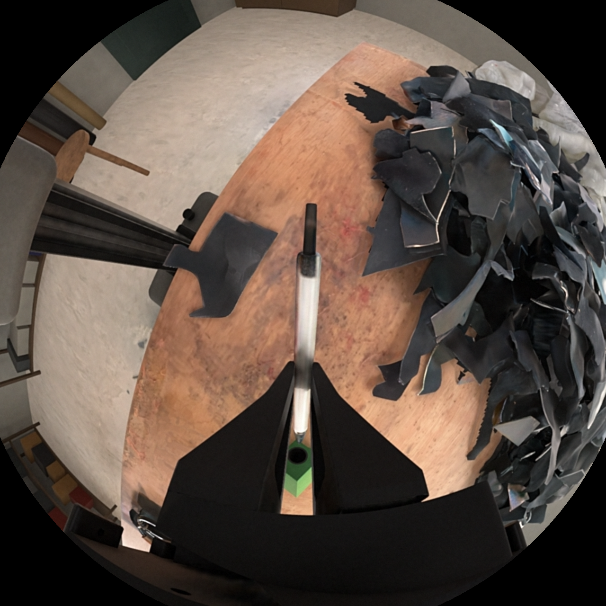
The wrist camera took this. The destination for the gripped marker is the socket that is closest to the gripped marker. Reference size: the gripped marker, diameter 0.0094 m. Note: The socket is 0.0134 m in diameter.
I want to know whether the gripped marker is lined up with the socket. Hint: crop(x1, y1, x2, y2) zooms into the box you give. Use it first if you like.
crop(240, 400, 340, 500)
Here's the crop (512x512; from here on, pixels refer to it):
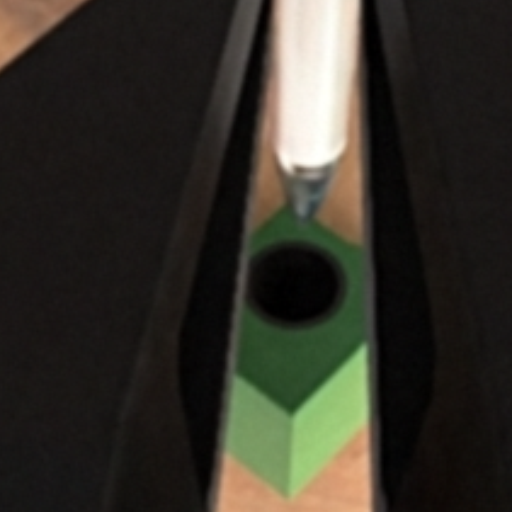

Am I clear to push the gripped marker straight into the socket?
Yes. It's lined up and straight, so slide it straight in.
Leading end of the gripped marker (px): (302, 228)
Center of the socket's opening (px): (294, 284)
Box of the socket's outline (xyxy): [249, 246, 339, 322]
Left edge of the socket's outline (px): (249, 281)
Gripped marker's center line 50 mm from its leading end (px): (314, 12)
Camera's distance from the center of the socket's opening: 18.8 cm
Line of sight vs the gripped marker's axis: 28.6°

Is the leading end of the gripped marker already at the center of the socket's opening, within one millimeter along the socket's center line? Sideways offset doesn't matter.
No
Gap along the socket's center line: 18.1 mm
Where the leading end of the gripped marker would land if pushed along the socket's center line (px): (300, 280)
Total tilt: 0.6°
